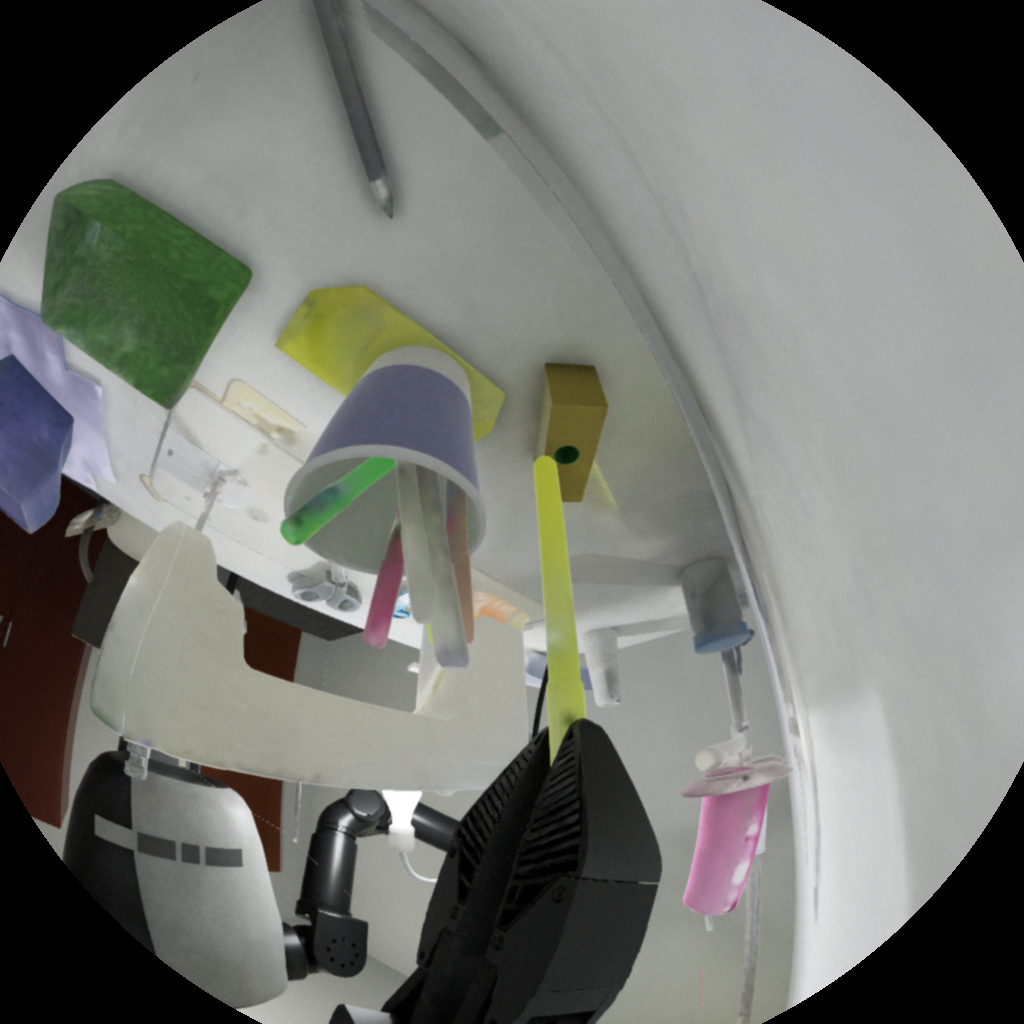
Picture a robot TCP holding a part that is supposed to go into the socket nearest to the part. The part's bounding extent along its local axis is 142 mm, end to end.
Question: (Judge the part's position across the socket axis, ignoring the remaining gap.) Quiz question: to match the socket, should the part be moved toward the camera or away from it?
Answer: Away from it
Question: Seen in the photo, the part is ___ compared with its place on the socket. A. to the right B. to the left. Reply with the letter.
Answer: B
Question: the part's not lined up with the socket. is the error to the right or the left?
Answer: to the left
